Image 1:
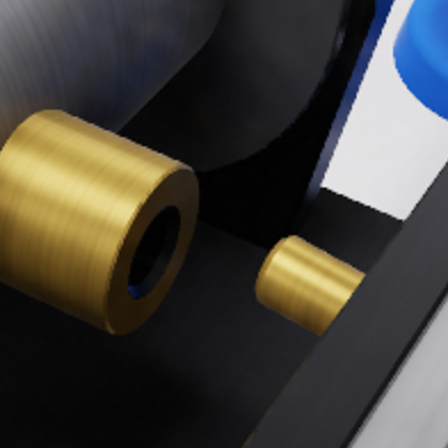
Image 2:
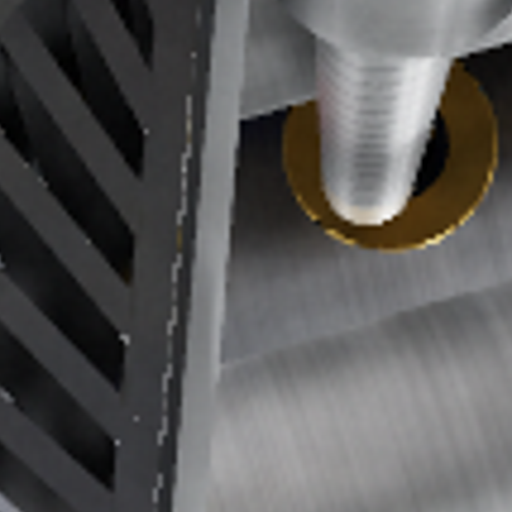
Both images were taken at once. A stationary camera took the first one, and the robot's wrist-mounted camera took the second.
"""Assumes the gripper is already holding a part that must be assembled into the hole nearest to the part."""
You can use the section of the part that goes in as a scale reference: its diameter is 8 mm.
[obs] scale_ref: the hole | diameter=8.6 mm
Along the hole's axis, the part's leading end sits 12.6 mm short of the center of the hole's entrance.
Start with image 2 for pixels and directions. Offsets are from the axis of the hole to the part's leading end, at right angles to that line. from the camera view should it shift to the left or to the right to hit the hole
to the right
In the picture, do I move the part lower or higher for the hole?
Move it higher in the picture.
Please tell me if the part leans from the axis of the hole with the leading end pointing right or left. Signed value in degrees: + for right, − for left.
-0.7
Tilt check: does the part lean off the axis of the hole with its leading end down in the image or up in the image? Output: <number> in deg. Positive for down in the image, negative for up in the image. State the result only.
4.7
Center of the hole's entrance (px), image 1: (154, 252)
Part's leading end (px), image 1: (270, 265)
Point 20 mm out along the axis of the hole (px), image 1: (317, 327)
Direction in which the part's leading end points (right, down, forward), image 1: [-0.85, -0.49, 0.20]
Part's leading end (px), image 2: (367, 179)
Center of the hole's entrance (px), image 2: (389, 144)
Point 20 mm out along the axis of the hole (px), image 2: (391, 141)
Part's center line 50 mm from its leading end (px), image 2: (374, 123)
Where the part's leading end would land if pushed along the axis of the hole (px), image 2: (368, 179)
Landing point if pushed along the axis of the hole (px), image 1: (169, 219)
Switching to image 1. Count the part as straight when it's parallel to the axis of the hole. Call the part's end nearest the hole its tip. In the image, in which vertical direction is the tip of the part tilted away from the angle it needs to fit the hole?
Up
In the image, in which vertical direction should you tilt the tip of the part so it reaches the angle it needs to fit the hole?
Down
